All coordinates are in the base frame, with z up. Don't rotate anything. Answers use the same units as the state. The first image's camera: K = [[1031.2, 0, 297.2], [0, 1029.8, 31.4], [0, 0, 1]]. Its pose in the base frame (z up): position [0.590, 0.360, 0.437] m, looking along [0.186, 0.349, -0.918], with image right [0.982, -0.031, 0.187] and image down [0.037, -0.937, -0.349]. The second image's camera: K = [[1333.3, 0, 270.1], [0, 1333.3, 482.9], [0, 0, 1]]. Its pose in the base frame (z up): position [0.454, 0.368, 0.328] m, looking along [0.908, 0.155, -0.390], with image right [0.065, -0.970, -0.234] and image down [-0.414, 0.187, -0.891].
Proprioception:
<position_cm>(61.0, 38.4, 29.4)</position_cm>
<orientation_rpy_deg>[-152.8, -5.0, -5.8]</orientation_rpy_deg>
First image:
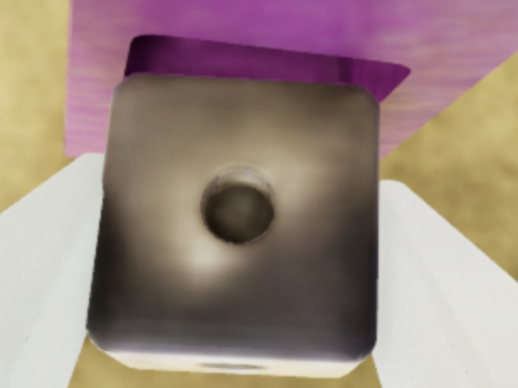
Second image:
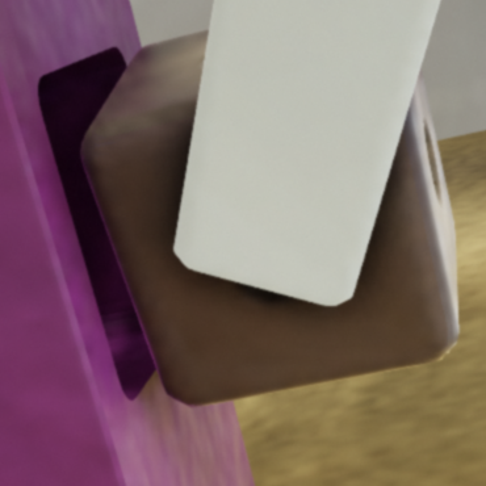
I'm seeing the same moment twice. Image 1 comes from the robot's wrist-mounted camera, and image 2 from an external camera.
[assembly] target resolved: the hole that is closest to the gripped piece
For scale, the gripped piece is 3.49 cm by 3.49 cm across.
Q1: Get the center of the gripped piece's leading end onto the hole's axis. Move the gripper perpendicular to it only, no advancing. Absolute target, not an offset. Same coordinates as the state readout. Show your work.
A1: Now at (61.0, 38.4, 29.4)
Move by (0.0, 0.0, 0.2)
x: 61.0 + 0.0 = 61.0
y: 38.4 + 0.0 = 38.4
z: 29.4 + 0.2 = 29.6
Final answer: (61.0, 38.4, 29.6)

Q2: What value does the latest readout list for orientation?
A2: [-152.8, -5.0, -5.8]
